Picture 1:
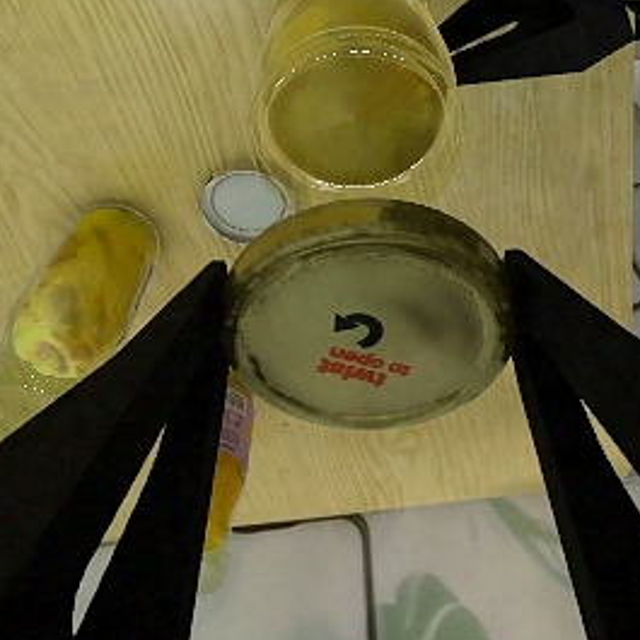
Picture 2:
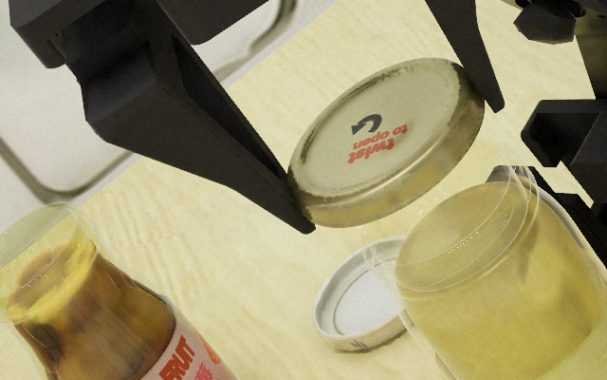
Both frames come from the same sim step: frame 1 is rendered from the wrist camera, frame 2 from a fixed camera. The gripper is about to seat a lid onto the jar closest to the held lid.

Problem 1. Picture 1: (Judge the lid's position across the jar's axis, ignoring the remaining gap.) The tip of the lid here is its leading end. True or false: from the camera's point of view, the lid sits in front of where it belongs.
False
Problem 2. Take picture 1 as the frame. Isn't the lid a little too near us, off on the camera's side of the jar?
No
